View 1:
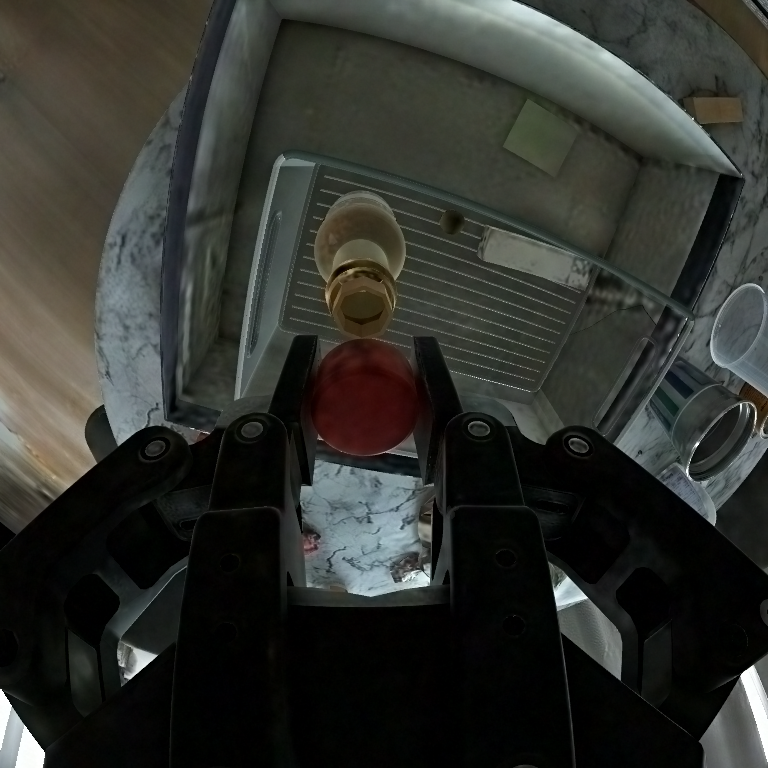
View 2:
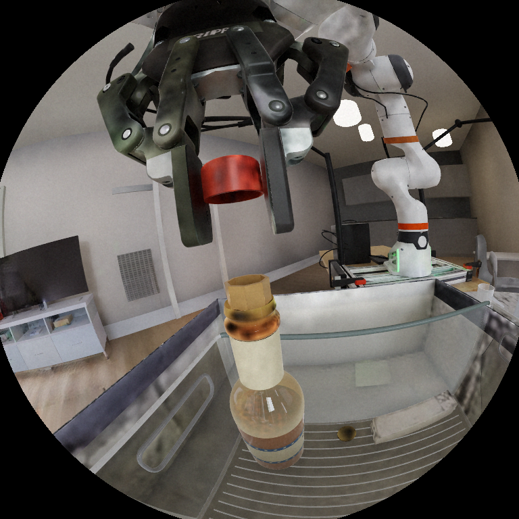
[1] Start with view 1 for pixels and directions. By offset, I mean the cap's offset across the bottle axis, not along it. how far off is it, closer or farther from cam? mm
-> farther, 3.7 mm
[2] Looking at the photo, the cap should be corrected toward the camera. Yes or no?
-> Yes
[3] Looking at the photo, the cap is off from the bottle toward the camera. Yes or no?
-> No
